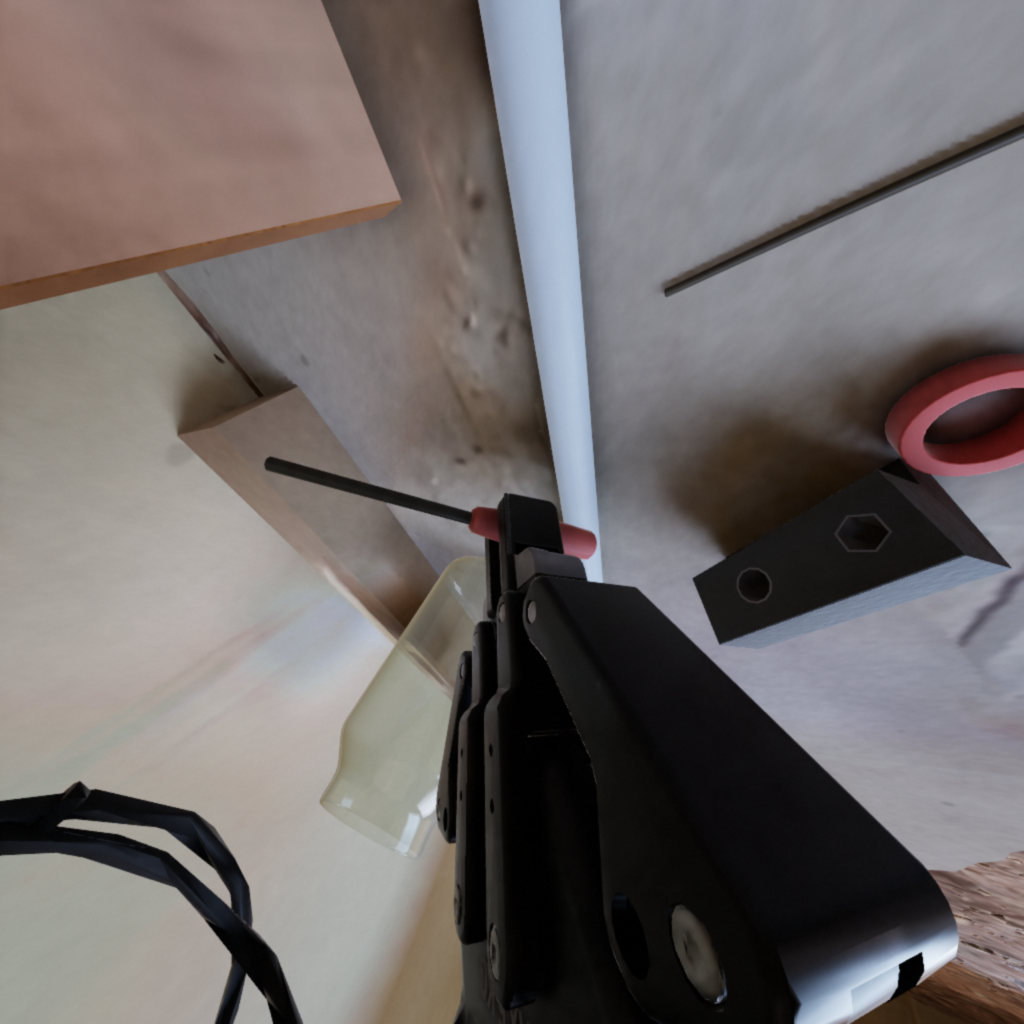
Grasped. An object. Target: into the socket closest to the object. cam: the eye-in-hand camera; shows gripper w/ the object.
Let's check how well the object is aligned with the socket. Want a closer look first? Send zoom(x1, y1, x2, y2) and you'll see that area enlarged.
zoom(460, 280, 930, 750)
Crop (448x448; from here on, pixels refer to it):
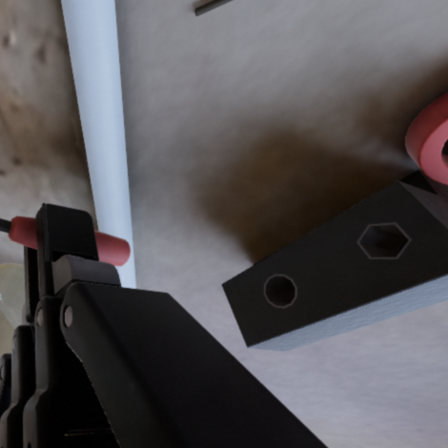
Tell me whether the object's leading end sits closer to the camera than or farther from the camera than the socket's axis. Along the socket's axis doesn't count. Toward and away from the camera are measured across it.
closer
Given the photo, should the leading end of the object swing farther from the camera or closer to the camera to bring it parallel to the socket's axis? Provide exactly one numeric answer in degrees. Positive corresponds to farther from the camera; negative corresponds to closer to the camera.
1
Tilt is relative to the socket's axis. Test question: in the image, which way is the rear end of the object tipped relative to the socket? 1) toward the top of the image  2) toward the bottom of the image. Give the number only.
1
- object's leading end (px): (125, 254)
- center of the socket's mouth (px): (279, 290)
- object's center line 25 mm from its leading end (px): (72, 240)
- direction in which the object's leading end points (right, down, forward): [0.93, 0.25, 0.26]
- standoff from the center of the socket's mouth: 115 mm
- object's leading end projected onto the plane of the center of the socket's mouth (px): (312, 288)
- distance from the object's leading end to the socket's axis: 17 mm
